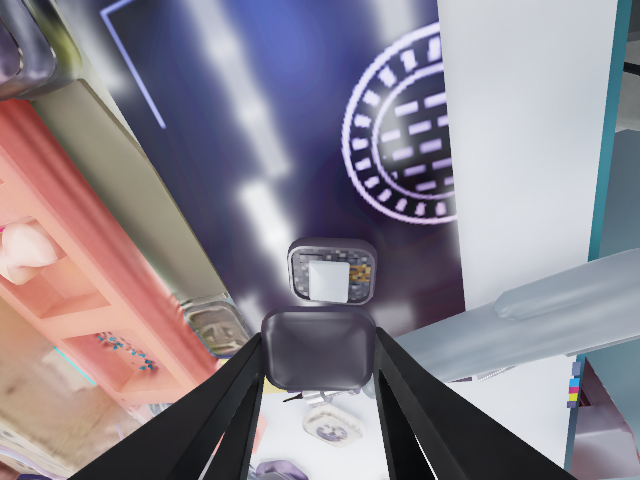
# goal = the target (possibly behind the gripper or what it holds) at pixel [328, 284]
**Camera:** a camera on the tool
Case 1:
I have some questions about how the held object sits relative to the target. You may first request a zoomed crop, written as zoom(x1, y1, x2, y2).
zoom(180, 170, 410, 400)
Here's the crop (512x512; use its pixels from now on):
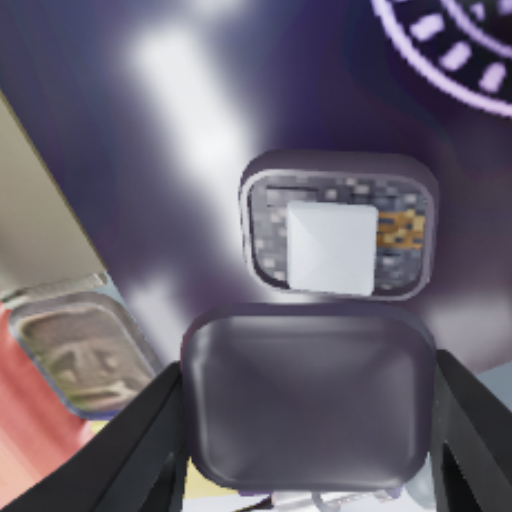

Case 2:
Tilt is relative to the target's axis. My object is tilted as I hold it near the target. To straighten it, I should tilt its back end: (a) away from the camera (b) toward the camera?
a

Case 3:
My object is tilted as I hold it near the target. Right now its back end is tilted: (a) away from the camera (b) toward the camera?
b

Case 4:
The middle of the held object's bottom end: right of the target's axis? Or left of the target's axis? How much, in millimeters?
0.1 mm right

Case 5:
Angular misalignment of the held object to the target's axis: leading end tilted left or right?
left

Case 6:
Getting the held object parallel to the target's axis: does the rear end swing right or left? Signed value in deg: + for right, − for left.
-5

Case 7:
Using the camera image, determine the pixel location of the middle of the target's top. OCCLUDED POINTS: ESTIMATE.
[330, 254]

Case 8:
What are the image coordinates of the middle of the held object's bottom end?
[308, 395]

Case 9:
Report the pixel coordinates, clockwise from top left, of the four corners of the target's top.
[284, 206], [378, 213], [373, 298], [287, 291]

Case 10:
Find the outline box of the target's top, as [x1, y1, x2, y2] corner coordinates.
[284, 206, 378, 298]

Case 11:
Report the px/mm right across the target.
4.4

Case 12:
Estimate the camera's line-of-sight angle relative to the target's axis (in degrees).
39

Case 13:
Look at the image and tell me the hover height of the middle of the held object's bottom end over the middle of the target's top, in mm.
38.7

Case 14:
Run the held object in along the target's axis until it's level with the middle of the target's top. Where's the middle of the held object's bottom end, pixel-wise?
[330, 252]
